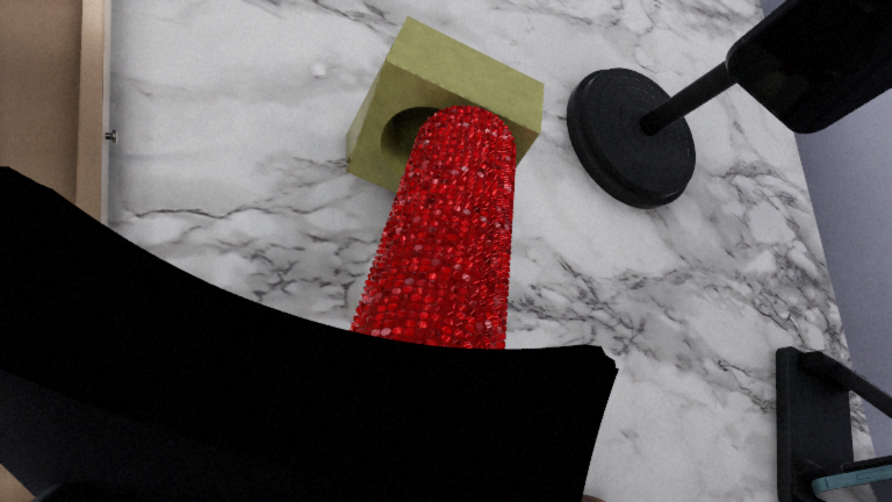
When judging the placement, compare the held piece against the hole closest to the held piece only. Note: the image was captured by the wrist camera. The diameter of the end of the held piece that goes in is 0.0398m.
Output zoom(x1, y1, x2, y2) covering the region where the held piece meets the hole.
zoom(360, 30, 750, 420)
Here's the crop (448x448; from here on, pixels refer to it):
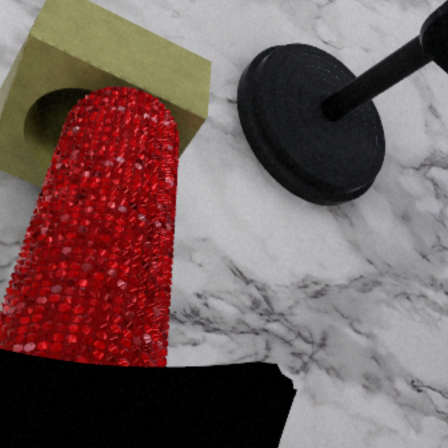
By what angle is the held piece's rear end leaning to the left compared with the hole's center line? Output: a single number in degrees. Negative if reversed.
-1
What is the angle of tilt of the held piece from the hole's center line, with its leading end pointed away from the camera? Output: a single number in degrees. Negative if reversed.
5
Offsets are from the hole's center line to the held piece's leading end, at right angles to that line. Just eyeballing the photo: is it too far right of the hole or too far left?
It's too far right.
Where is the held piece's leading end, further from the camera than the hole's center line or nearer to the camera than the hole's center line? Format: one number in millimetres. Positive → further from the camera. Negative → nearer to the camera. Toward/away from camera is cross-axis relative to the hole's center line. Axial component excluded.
-9.1
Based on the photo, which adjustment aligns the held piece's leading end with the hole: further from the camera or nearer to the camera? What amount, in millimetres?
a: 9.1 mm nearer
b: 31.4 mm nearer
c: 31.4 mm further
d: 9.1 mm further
d
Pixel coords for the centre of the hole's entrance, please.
(79,139)
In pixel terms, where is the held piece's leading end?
(121,135)
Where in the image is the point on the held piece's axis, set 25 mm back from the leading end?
(113,178)
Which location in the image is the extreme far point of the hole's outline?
(69,180)
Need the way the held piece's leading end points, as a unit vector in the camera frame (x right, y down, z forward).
[0.13, -0.67, 0.73]
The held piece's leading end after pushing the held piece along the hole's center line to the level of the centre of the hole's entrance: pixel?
(123,129)
